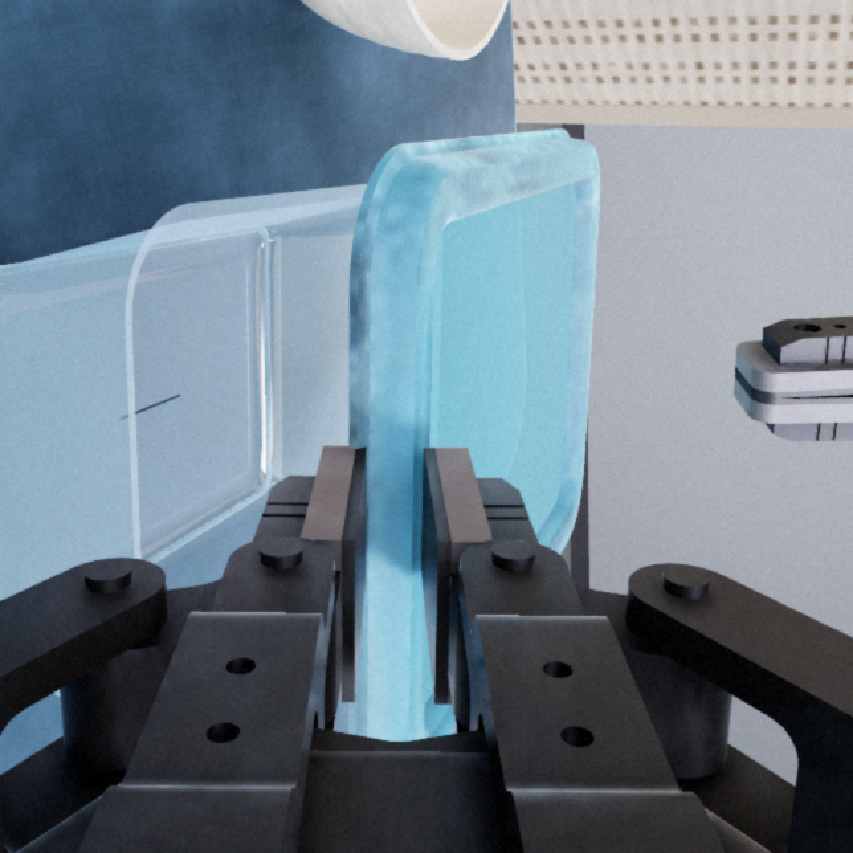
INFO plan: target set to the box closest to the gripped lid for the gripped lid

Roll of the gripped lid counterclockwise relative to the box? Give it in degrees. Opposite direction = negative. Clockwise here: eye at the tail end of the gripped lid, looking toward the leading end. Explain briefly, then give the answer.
Across its leading end, its midline runs from (479, 637) to (496, 134)
Matched to the box, that would run from (477, 640) to (498, 134)
So it's rolled about 1° counterclockwise
So: 1
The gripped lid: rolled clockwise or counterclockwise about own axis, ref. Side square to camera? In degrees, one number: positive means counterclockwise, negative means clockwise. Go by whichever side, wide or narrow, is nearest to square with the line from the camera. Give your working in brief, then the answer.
Across its leading end, its midline runs from (479, 637) to (496, 134)
Square to the camera, that would run from (455, 664) to (518, 144)
So it's rolled about 17° counterclockwise
So: 17
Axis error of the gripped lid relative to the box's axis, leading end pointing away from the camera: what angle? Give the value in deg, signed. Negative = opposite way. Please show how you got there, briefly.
Leading end at (487, 401)
10 mm back along its center line: (531, 406)
If it were straight, that would be at (531, 407)
The difference has a component of 0.3 px farther from the camera
At about 1.2 px/mm, that's 0.3 / 1.2 = 0.2 mm
Its tail end leans asin(0.2 / 10) = 1° that way, so its leading end points closer to the camera
So: -1
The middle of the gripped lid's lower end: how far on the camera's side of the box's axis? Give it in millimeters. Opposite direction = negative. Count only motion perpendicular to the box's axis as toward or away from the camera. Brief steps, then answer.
Leading end at (487, 401), box at (326, 432)
Gap along the axis ≈ 35.6 mm
Pushed straight on, it lands at (341, 382)
Its miss has a component of 7.8 px farther from the camera
Scale that way ≈ 1.88 px/mm
Offset = 7.8 / 1.88 = 4.1 mm
So: -4.1
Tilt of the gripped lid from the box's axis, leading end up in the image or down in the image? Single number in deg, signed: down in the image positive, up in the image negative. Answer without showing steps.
0
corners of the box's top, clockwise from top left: (115, 208), (444, 174), (434, 546), (141, 841)
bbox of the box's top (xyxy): [115, 174, 444, 841]
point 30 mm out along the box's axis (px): (450, 450)
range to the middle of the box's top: 23.3 cm
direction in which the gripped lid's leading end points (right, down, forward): [-0.93, -0.10, 0.37]
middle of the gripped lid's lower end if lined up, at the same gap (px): (474, 454)
